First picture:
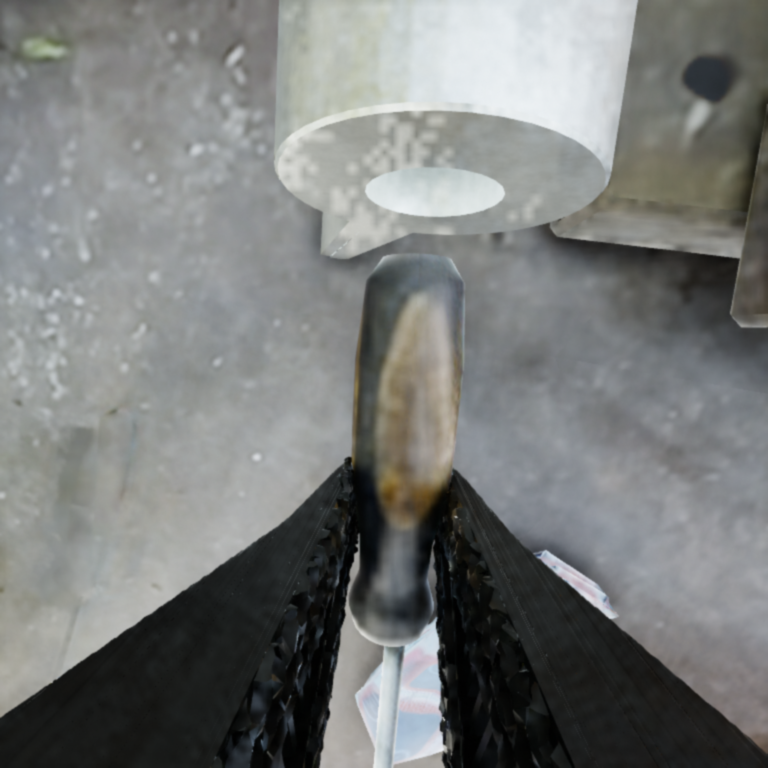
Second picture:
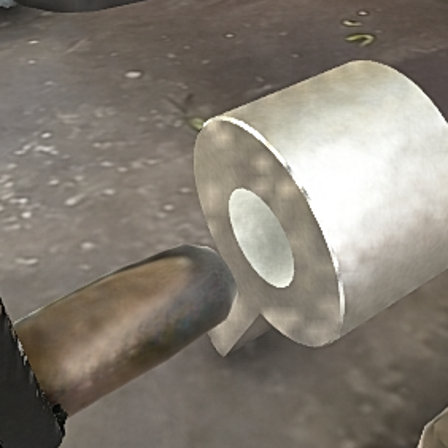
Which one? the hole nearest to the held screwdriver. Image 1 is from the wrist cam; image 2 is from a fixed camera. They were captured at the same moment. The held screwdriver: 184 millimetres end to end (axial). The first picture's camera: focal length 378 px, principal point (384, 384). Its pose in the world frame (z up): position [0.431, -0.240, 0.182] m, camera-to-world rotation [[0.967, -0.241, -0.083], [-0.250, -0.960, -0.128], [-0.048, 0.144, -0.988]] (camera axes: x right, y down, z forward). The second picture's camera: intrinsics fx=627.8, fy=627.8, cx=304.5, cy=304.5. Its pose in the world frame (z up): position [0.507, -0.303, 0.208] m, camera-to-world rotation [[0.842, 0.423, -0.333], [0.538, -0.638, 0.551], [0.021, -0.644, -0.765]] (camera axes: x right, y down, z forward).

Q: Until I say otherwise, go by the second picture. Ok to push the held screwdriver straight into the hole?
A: Not yet. Move the held screwdriver 2.7 mm up in the image and 6.1 mm toward the camera. Then guide it straight in.
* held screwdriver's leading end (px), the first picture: (417, 254)
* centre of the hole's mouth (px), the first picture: (433, 196)
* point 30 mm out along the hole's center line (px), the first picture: (419, 352)
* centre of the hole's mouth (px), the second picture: (260, 240)
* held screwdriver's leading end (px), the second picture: (223, 272)
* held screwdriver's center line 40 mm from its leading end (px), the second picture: (67, 357)
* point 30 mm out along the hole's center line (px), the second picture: (147, 298)
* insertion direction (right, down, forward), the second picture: [0.78, -0.47, 0.41]
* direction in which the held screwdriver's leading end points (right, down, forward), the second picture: [0.78, -0.47, 0.41]
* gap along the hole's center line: 9.7 mm
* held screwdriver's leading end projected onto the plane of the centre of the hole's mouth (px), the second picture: (256, 254)
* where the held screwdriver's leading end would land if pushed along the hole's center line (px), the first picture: (421, 206)
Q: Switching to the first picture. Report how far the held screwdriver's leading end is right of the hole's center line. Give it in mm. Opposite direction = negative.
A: -2.1
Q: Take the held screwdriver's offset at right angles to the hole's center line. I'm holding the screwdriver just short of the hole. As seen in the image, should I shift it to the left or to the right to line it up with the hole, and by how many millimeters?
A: To the right, 2.1 mm
